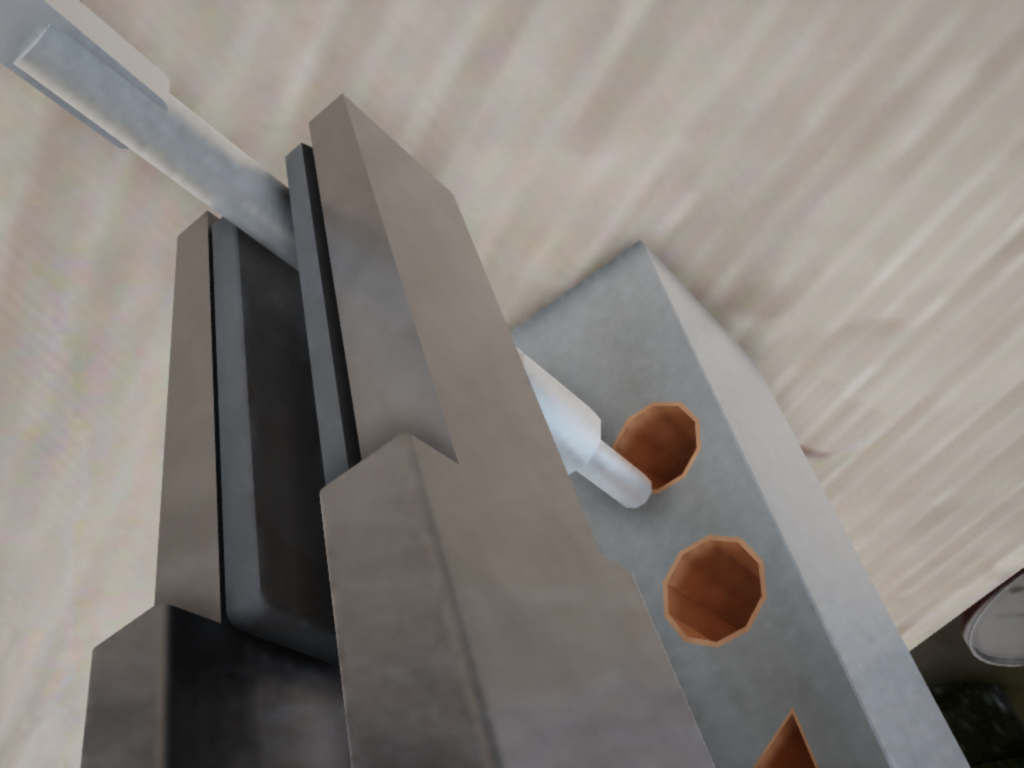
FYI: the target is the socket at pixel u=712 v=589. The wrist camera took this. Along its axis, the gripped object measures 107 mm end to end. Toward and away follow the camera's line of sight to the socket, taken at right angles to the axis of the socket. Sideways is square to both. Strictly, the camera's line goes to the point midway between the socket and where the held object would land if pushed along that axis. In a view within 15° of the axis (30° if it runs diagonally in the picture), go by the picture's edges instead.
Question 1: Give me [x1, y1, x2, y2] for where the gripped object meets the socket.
[430, 350, 790, 710]
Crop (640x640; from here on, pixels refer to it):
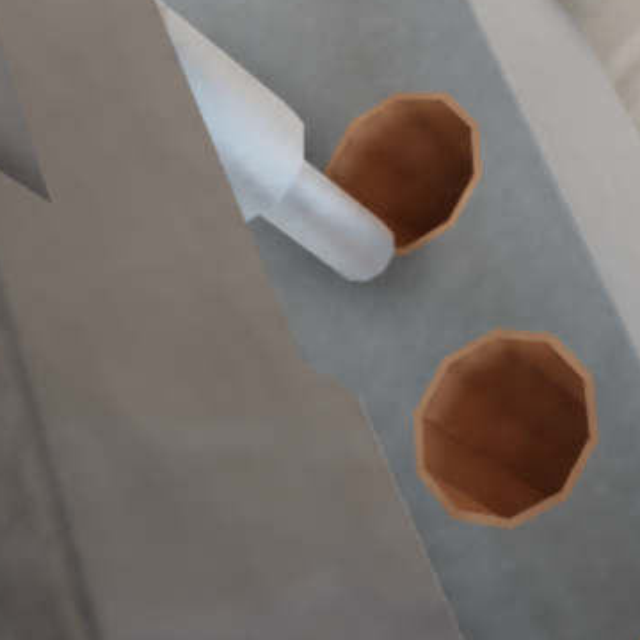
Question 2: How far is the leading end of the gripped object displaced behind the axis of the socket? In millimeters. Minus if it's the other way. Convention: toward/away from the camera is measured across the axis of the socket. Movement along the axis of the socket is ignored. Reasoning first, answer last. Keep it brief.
Leading end at (365, 250), socket at (502, 425)
Gap along the axis ≈ 6.8 mm
Pushed straight in, it lands at (413, 286)
Its miss has a component of 153.4 px away from the viewer
Scale that way ≈ 11.86 px/mm
Offset = 153.4 / 11.86 = 12.9 mm
Answer: 12.9
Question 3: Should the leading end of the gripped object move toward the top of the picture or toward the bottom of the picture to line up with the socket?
Down
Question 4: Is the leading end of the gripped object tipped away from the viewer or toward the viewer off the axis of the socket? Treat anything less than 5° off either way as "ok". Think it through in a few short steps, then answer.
Leading end at (365, 250)
10 mm back along its center line: (289, 192)
If it were straight, that would be at (289, 194)
The difference has a component of 0.8 px away from the viewer
At about 11.06 px/mm, that's 0.8 / 11.06 = 0.1 mm
Its rear end leans asin(0.1 / 10) = 1° that way, so its leading end points toward the viewer
Answer: ok
